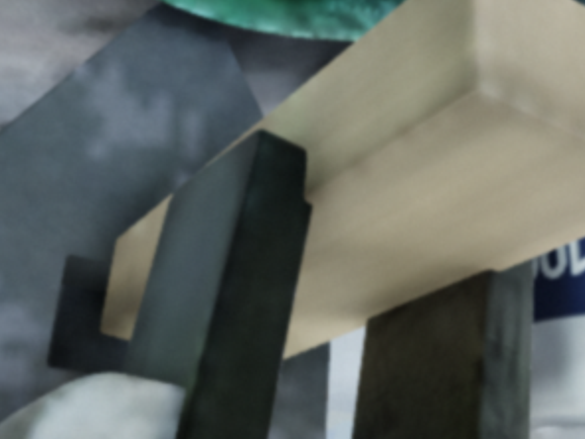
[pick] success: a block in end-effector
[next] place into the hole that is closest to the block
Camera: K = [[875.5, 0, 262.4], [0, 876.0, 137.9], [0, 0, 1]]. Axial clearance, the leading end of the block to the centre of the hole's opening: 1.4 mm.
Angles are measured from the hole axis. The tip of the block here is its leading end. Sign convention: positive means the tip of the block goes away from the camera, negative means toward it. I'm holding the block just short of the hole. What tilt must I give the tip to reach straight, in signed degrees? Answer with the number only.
6.3
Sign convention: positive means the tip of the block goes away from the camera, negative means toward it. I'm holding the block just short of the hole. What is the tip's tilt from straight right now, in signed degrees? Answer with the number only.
-6.3
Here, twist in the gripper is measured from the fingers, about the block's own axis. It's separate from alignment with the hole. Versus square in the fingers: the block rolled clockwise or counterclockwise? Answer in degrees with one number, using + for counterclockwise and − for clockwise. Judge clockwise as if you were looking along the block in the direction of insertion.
5.0
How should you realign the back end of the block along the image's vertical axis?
Tilt it down
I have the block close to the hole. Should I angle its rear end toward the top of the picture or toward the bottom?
Bottom
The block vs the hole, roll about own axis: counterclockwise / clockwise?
clockwise
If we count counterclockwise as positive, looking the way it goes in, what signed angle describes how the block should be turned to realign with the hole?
3.0°
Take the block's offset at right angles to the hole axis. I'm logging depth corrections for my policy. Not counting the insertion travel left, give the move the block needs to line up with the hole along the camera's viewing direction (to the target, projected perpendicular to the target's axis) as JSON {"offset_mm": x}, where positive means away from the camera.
{"offset_mm": -6.3}
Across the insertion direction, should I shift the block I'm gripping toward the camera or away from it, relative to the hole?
I should shift it toward the camera.
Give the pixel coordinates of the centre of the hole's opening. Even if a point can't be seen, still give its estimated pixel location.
x=146, y=325
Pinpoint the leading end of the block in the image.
x=185, y=306
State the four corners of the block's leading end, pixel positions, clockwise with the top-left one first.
x=115, y=237, x=261, y=282, x=253, y=373, x=97, y=333
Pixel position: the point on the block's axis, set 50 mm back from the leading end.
x=393, y=183
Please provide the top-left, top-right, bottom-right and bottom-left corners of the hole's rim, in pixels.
x=66, y=253, x=233, y=289, x=223, y=395, x=45, y=366
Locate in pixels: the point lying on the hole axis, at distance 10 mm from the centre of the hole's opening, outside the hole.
x=170, y=312
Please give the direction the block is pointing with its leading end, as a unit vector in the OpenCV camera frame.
[-0.51, 0.41, 0.76]
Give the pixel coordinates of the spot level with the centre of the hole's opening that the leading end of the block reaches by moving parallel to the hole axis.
x=181, y=308
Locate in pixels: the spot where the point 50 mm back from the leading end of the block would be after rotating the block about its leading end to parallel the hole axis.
x=365, y=213
